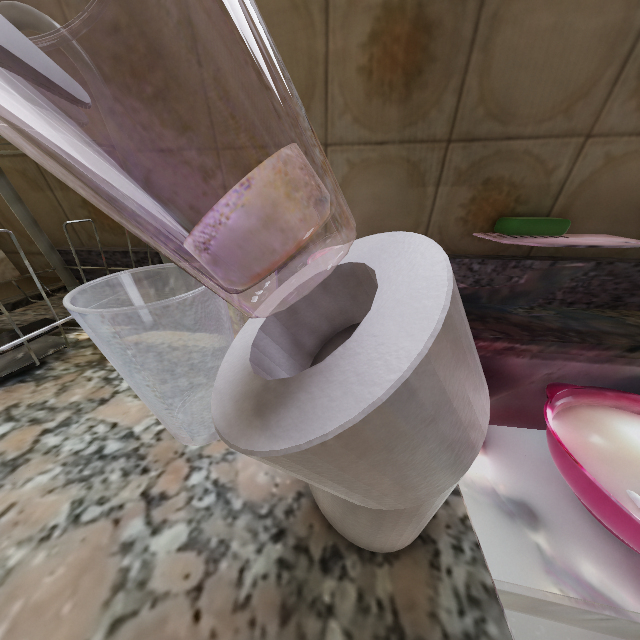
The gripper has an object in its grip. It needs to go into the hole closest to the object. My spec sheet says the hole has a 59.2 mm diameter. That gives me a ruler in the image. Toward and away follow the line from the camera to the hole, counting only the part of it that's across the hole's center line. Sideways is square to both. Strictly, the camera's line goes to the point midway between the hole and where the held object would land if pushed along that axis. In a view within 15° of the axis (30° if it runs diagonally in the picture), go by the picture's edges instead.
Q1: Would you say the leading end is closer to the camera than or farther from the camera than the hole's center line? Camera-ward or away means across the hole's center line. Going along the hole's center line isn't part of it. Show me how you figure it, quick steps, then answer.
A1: Leading end at [300, 271], hole at [306, 311]
Gap along the axis ≈ 12.7 mm
Pushed straight in, it lands at [319, 295]
Its miss has a component of 3.9 px farther from the camera
Scale that way ≈ 1.1 px/mm
Offset = 3.9 / 1.1 = 3.5 mm
Answer: Farther

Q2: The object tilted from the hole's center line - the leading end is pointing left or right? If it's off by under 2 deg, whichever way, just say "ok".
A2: ok

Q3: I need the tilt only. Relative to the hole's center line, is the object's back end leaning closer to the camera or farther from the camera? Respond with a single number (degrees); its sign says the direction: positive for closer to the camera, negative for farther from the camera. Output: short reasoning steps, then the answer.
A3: If it were straight, the object would be seen about 73° from end-on
It's seen about 75° from end-on
Its back end leans 75 - 73 = 2° farther from the camera, so its leading end points closer to the camera
Answer: -2

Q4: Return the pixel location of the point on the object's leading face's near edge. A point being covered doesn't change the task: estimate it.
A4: [319, 288]

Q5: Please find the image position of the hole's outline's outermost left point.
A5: [249, 359]

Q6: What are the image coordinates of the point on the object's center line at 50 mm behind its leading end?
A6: [179, 124]

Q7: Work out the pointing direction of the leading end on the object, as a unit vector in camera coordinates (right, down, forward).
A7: [0.59, 0.66, 0.47]

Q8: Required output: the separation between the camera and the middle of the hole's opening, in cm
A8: 8.2 cm

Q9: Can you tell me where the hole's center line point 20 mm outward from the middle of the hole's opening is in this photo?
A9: [272, 272]
